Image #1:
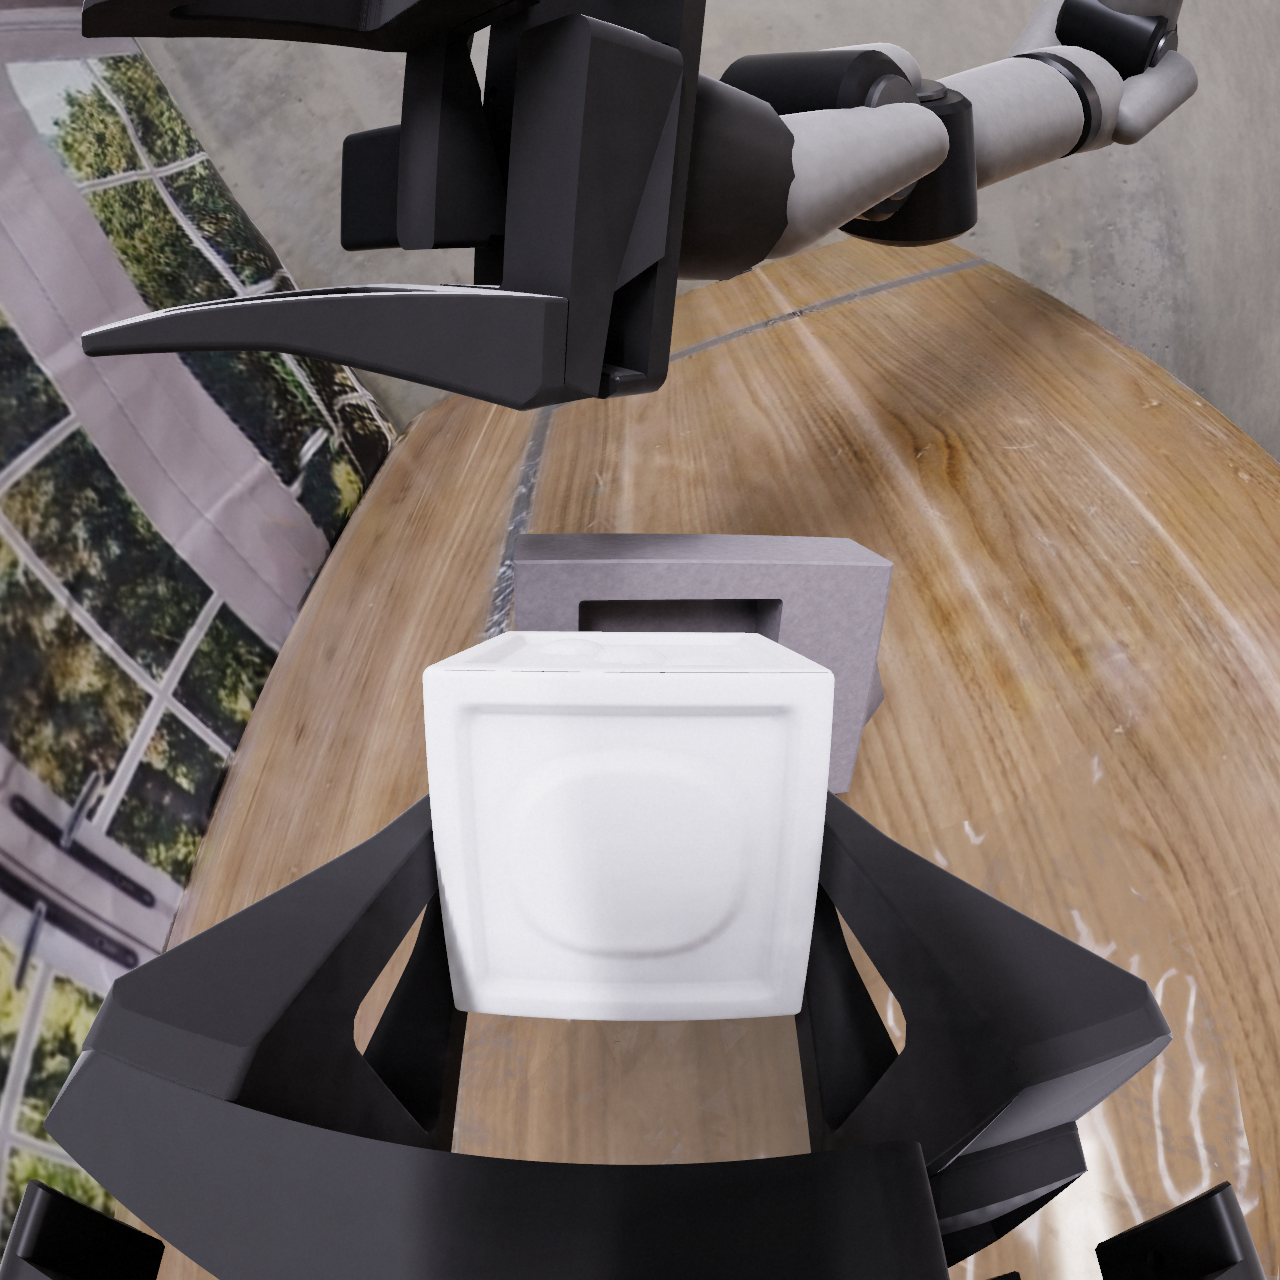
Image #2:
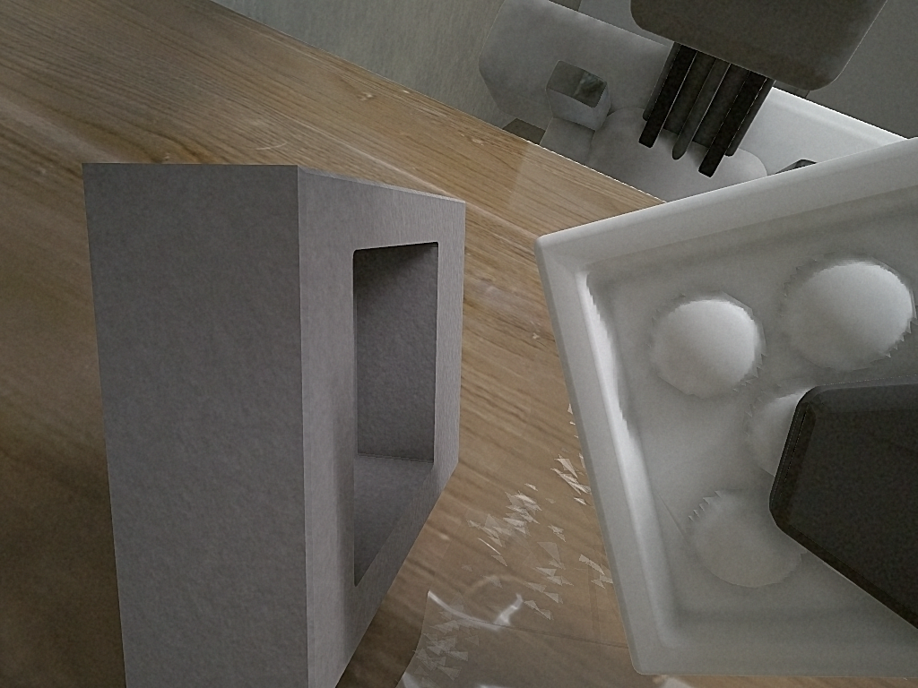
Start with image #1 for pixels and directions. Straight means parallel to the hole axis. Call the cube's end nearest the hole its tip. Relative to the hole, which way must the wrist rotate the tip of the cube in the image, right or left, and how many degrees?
Left, 3 degrees

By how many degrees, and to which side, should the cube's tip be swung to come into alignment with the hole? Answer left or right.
3 degrees, left

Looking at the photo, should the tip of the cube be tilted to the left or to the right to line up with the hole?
To the left.

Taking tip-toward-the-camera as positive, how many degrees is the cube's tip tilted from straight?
-18 degrees

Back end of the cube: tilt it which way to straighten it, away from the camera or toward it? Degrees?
Away from the camera, 18°

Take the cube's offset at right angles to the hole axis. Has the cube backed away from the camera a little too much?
No

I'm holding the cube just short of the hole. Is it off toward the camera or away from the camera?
It's off toward the camera.

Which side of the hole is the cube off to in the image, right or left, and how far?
Left, 15.3 mm
